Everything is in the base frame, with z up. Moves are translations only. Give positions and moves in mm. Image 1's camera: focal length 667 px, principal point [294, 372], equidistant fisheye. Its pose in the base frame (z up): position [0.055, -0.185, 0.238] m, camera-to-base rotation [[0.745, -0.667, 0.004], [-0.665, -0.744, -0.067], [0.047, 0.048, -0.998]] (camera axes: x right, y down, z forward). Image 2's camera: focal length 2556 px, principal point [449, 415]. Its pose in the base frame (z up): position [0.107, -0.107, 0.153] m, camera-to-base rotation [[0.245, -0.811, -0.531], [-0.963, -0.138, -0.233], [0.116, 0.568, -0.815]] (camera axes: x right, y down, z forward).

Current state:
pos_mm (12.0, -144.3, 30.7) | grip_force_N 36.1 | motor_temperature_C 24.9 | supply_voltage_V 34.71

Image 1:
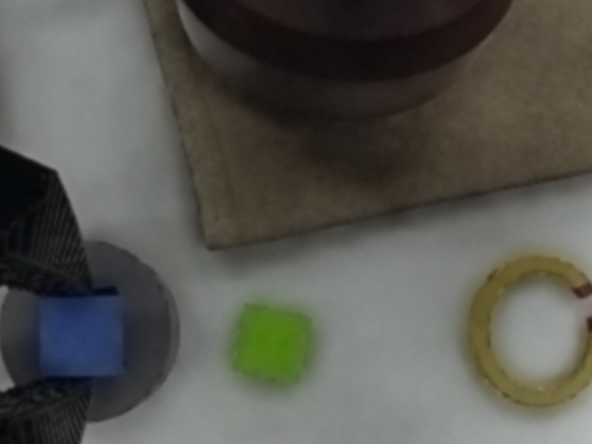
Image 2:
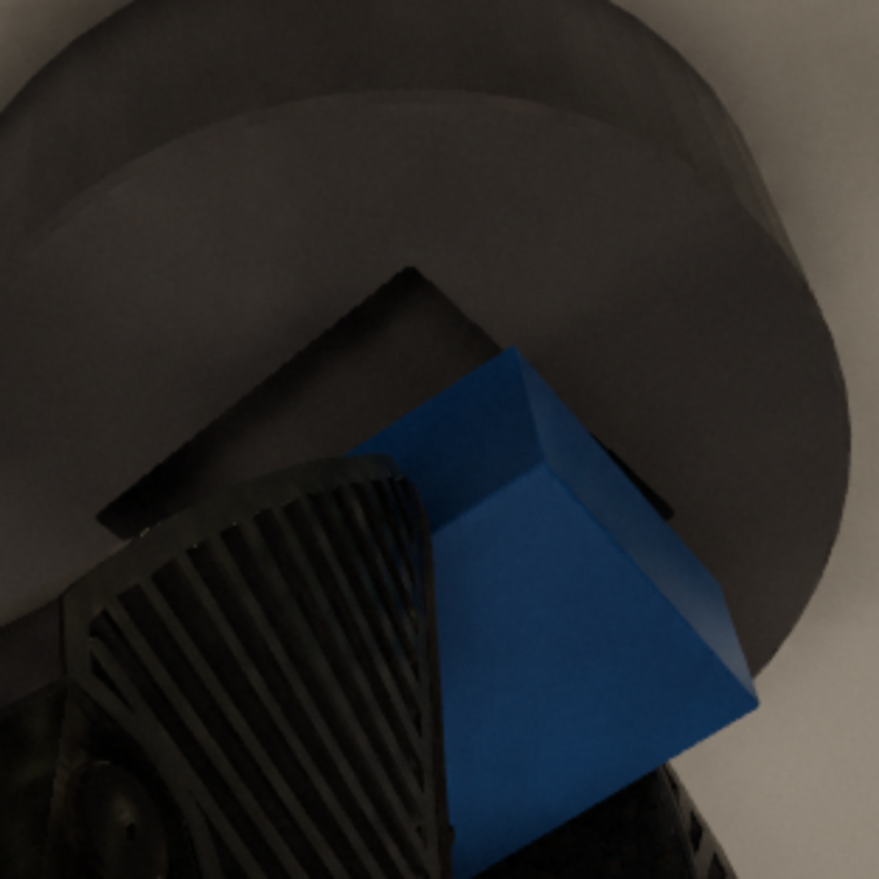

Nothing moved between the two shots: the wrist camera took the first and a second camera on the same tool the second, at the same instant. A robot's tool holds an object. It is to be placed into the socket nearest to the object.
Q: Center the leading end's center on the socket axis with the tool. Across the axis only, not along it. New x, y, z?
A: (10.5, -140.7, 30.7)
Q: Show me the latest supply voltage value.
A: 34.71 V
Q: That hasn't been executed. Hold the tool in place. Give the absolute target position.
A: (12.0, -144.3, 30.7)
